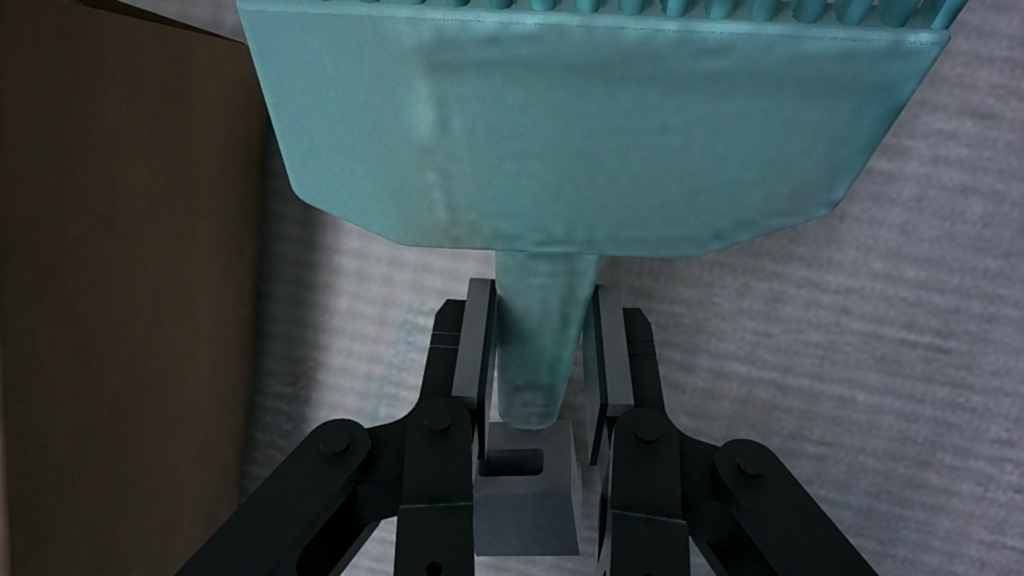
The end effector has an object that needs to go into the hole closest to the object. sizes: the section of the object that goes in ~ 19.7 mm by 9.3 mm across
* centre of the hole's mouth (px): (510, 462)
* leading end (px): (527, 417)
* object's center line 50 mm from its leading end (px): (539, 319)
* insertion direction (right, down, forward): [0.14, 0.77, 0.62]
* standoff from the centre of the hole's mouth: 14.9 mm
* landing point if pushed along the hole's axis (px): (532, 448)
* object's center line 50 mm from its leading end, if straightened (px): (503, 291)
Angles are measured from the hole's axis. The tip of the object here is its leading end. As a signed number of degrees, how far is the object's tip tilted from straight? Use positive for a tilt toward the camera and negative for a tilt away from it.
-14°
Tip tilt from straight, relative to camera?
14° away from the camera.
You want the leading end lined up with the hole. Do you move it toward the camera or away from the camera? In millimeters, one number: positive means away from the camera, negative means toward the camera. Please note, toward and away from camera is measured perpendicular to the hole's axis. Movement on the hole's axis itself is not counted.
-3.6
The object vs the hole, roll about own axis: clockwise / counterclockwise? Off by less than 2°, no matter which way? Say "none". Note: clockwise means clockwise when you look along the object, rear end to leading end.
none
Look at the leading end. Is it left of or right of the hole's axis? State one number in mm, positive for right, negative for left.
7.7
